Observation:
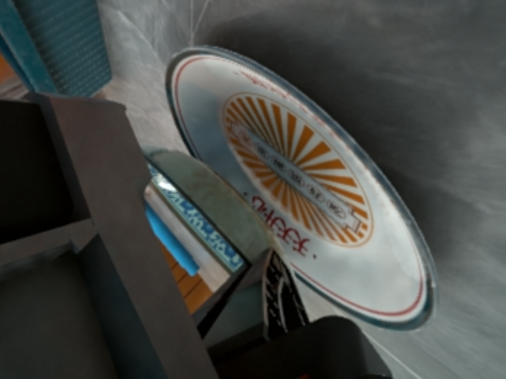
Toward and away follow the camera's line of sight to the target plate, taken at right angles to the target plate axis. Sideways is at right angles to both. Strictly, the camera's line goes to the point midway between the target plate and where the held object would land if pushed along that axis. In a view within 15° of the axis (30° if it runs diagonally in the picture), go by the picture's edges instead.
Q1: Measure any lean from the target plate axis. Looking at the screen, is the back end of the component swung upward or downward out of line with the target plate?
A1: downward

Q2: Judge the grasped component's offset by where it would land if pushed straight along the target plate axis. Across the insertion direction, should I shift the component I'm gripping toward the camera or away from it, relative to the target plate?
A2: I should shift it toward the camera.

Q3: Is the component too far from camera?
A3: Yes

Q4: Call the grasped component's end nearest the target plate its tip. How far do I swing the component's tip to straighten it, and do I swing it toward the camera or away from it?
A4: 5°, away from the camera

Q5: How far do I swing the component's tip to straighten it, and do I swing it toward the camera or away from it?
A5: 5°, away from the camera

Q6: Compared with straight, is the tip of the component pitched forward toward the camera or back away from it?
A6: The tip is pitched forward toward the camera.
